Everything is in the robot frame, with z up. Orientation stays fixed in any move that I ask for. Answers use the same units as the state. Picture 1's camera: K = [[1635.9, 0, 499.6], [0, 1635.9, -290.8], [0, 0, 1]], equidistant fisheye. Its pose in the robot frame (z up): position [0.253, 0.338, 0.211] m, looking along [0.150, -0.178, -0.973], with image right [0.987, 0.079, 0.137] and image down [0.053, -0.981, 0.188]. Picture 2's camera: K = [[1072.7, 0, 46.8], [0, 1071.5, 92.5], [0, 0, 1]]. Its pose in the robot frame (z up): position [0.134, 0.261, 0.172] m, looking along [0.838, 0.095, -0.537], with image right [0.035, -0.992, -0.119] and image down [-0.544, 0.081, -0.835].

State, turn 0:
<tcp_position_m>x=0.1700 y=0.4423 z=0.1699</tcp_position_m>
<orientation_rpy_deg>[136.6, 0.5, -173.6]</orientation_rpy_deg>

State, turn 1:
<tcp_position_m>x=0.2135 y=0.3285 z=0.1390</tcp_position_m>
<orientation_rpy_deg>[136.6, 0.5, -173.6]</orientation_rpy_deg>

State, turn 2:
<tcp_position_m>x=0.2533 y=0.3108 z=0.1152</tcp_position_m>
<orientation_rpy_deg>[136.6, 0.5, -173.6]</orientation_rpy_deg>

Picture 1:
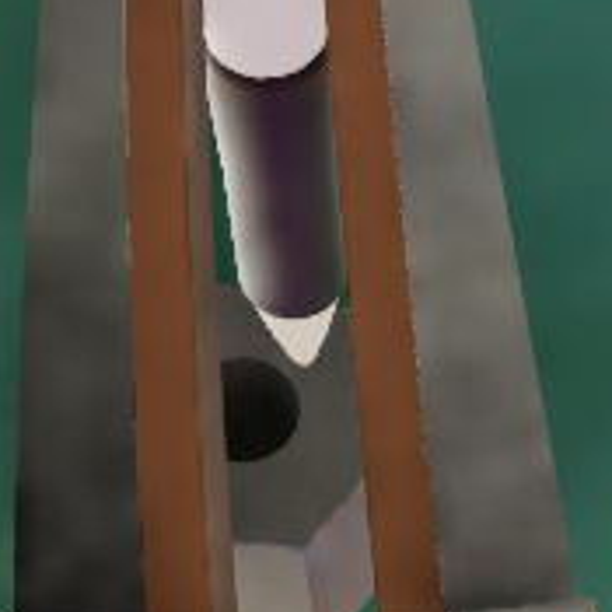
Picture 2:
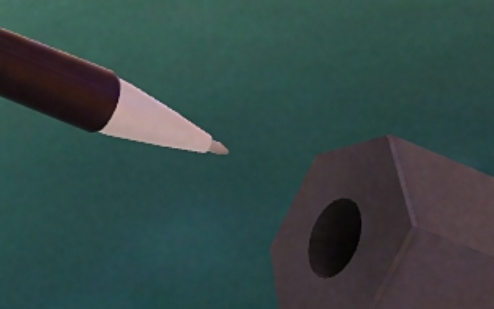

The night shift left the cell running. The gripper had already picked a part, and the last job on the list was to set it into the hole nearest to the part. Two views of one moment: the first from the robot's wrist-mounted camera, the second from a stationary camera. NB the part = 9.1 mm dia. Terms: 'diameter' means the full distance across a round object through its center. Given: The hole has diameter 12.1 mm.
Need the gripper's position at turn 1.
x=0.2135 y=0.3285 z=0.1390

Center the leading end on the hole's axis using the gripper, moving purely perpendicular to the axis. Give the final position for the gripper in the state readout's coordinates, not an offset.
x=0.2460 y=0.3117 z=0.1128
